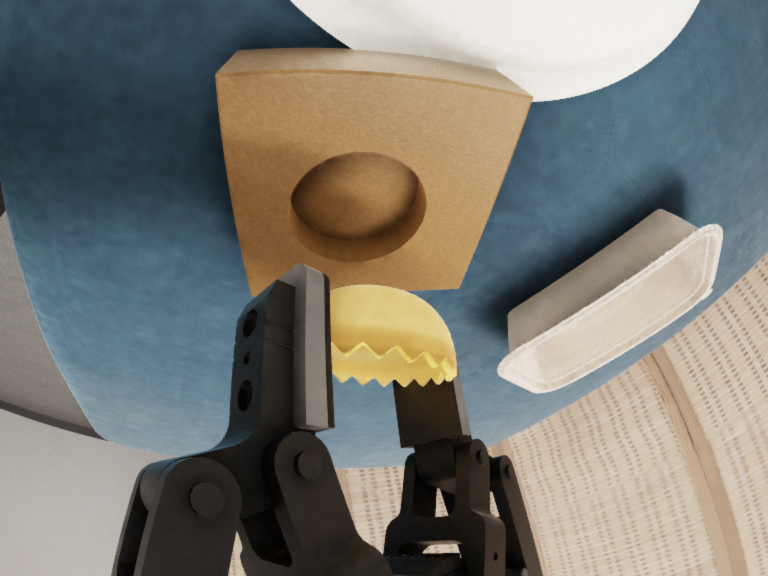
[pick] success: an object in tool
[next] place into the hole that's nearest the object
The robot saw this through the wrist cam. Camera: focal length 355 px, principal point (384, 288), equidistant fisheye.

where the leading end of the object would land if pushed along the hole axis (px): (360, 219)
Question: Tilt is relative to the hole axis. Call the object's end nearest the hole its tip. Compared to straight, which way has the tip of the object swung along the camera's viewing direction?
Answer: Toward the camera
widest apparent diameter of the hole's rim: 139 px
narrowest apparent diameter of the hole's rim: 109 px
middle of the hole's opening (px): (358, 213)
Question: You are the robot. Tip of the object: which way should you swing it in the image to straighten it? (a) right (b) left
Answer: b
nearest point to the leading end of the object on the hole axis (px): (372, 294)
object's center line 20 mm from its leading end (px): (369, 369)
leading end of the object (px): (374, 300)
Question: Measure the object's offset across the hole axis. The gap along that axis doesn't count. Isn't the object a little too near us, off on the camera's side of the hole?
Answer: No
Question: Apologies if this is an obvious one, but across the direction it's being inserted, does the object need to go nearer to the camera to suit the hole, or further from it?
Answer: nearer
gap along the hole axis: 37.1 mm
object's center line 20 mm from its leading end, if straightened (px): (385, 362)
